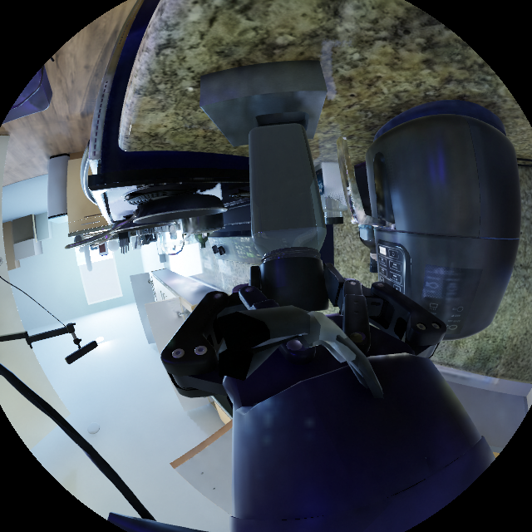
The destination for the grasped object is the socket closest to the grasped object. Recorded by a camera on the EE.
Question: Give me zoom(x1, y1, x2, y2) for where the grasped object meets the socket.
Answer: zoom(100, 70, 360, 330)
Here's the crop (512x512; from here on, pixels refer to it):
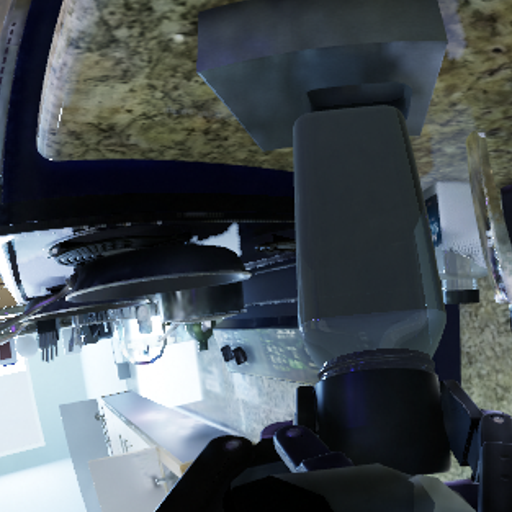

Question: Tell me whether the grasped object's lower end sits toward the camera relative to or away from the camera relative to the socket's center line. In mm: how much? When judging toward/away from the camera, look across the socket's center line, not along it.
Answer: Can't tell exactly from this view: probably between 12 mm toward and 2 mm toward. A closer look or another angle would help.

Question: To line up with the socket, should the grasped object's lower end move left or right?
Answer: Right

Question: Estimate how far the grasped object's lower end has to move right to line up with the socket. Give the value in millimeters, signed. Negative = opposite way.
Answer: 6

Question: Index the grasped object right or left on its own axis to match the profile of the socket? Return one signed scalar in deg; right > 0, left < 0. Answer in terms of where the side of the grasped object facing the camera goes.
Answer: -2

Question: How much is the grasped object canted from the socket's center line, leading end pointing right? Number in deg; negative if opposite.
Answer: -2

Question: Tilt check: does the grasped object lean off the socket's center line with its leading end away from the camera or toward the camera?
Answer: Away

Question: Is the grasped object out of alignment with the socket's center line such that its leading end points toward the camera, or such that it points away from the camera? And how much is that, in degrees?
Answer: 24° away

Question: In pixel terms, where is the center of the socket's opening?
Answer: [358, 108]

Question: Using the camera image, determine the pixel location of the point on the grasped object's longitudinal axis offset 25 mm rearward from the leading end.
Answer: [355, 174]

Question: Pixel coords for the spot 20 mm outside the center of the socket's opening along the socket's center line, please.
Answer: [362, 138]

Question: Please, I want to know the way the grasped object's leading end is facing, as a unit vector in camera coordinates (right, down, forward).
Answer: [-0.06, -0.98, 0.21]

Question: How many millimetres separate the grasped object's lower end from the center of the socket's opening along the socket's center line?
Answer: 24 mm

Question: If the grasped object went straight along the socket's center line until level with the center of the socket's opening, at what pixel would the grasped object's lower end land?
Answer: [347, 106]
